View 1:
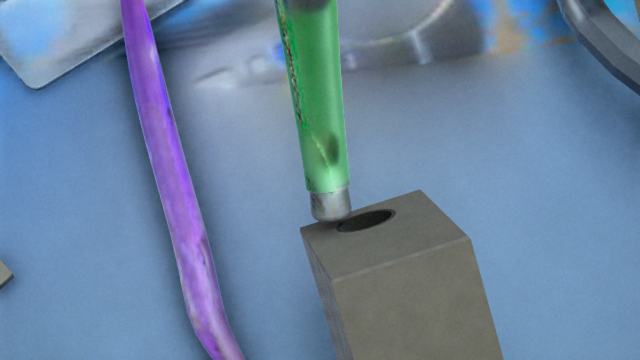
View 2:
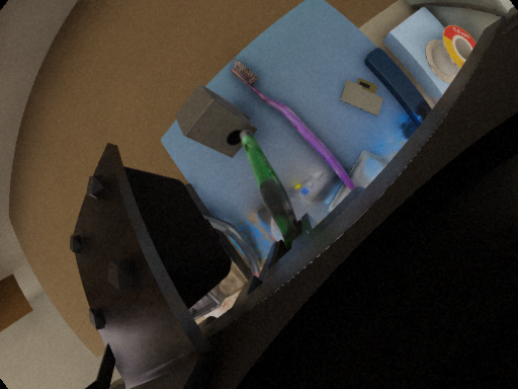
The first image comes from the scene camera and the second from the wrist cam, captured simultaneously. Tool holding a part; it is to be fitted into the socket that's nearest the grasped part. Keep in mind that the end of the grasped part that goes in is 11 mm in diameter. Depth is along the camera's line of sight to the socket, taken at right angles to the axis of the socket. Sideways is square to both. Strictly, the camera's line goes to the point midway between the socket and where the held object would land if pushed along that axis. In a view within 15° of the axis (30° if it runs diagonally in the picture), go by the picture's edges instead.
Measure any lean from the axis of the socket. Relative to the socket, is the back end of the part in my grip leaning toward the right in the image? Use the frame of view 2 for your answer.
No
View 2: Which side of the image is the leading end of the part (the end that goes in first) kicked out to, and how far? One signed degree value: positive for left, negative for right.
-9.3°
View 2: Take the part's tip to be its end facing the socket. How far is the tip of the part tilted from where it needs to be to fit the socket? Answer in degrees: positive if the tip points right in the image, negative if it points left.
+9.3°
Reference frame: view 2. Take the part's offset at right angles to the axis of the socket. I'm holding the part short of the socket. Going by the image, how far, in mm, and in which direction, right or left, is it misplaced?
7.6 mm, right
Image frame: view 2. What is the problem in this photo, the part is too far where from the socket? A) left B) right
B
